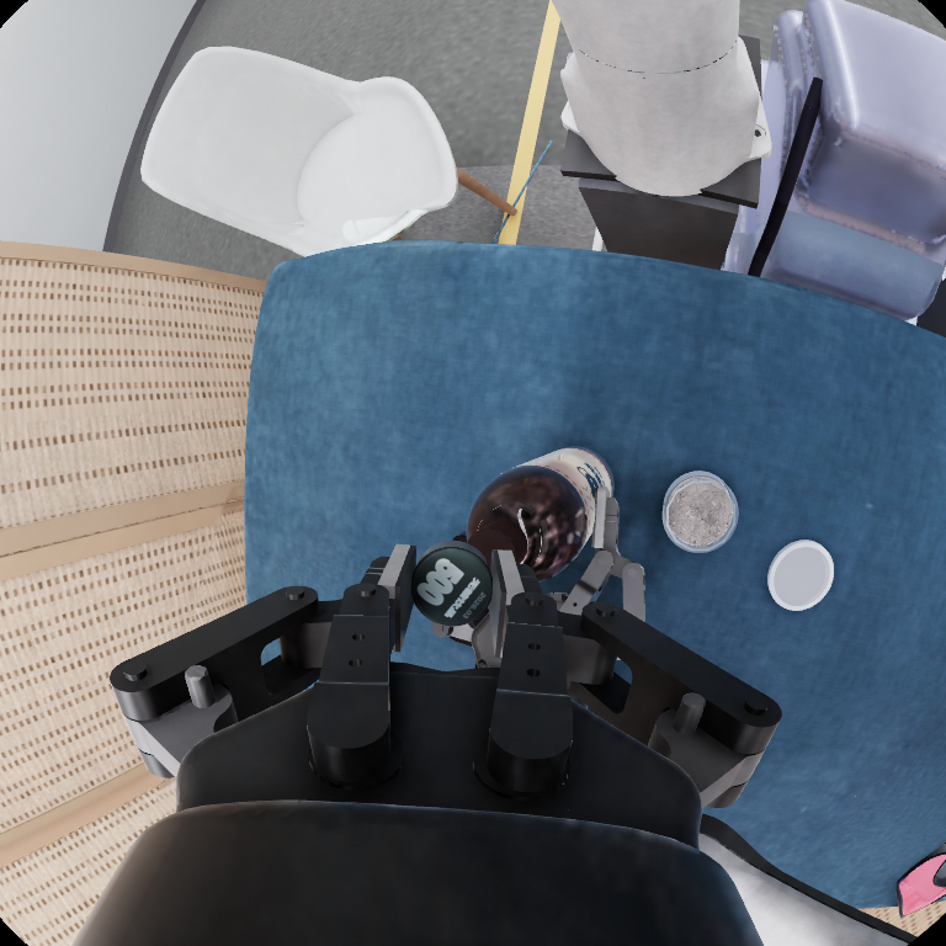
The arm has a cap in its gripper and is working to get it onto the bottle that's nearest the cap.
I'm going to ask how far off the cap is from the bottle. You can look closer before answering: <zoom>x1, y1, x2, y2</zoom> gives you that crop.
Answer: <zoom>400, 490, 550, 640</zoom>
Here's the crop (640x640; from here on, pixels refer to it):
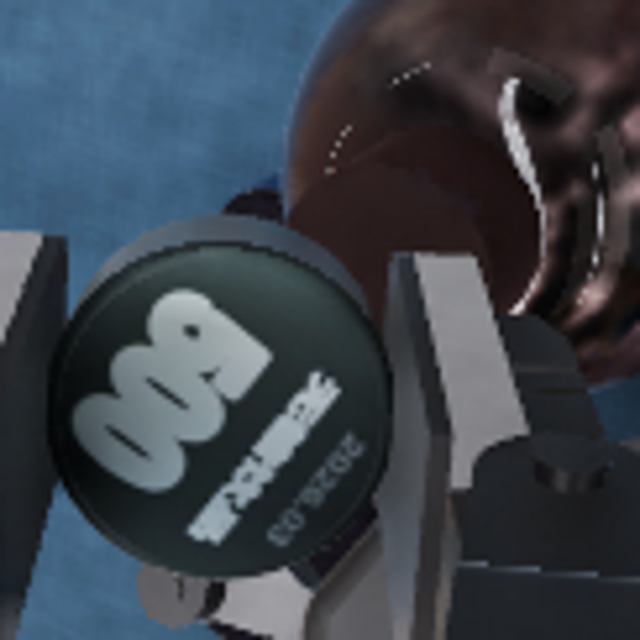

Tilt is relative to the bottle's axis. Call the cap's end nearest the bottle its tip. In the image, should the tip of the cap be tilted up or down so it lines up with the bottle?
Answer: up

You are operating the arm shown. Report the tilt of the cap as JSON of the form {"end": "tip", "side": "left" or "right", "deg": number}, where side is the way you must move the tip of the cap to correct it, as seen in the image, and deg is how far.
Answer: {"end": "tip", "side": "right", "deg": 25.8}

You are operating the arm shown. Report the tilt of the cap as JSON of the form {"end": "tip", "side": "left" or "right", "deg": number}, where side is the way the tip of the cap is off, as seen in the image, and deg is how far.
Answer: {"end": "tip", "side": "left", "deg": 25.8}

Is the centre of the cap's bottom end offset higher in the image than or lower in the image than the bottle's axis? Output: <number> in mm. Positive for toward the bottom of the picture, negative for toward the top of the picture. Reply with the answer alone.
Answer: -2.8

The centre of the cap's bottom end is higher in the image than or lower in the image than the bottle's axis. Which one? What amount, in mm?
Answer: 2.8 mm higher
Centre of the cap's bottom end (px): (223, 372)
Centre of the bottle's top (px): (383, 275)
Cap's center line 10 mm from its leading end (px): (221, 400)
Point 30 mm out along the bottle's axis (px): (255, 372)
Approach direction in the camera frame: [0.42, -0.13, 0.90]
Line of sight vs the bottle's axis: 28.9°
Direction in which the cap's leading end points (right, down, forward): [-0.03, 0.00, 1.00]
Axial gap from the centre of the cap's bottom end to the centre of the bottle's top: 37.4 mm
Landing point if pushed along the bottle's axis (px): (388, 250)
